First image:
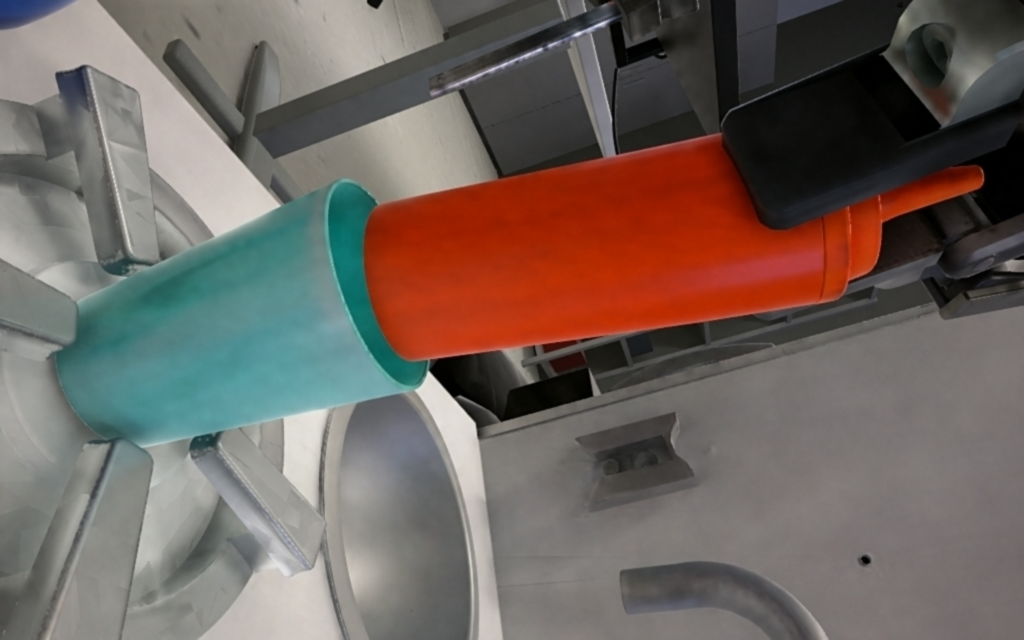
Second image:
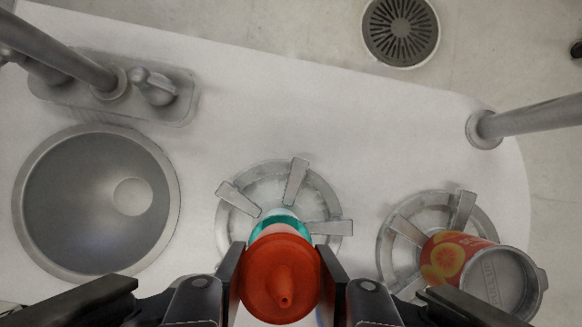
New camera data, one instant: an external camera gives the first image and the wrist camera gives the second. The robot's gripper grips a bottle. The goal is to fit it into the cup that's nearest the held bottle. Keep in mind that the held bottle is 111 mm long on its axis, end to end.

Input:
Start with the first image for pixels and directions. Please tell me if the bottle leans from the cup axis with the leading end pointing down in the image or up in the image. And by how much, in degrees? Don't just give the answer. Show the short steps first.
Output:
Leading end at [400, 282]
50 mm back along its center line: [631, 241]
If it were straight, that would be at [623, 209]
The difference has a component of 32.3 px down in the image
At about 4.98 px/mm, that's 32.3 / 4.98 = 6.5 mm
Its rear end leans asin(6.5 / 50) = 7° that way, so its leading end points up in the image
Final answer: 7° up
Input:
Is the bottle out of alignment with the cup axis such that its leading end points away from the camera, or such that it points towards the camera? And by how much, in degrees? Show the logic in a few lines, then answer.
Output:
If it were straight, the bottle would be seen about 72° from end-on
It's seen about 67° from end-on
Its rear end leans 72 - 67 = 5° towards the camera, so its leading end points away from the camera
Final answer: 5° away
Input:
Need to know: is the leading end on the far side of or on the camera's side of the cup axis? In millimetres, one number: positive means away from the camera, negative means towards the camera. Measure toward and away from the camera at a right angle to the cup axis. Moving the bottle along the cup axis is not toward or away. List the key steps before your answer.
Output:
The first image: leading end at [400, 282], cup at [384, 284]
The second image: leading end at [279, 247], cup at [280, 246]
Let g be the gap along the axis, d the offset away from the first image's camera, and s the offset downward in the first image
s ≈ 0.7 mm
In the first image it looks 3.3 mm out along the axis: 0.94 g + 0.34 d = 3.3
In the second image it looks -0.7 mm across the axis (right is positive): -0.87 d - 0.5 s = -0.7
Solving: g = 3.4 mm, d = 0.4 mm
Final answer: +0.4
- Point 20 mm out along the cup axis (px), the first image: [469, 256]
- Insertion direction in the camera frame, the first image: [-0.94, 0.29, 0.17]
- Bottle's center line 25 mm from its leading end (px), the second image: [279, 253]
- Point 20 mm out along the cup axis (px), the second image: [280, 255]
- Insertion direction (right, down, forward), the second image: [-0.05, 0.03, 1.00]
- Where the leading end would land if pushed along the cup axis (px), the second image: [279, 246]
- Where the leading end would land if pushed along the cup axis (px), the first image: [386, 287]
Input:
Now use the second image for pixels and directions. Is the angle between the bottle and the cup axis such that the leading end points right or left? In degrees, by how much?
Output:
0°
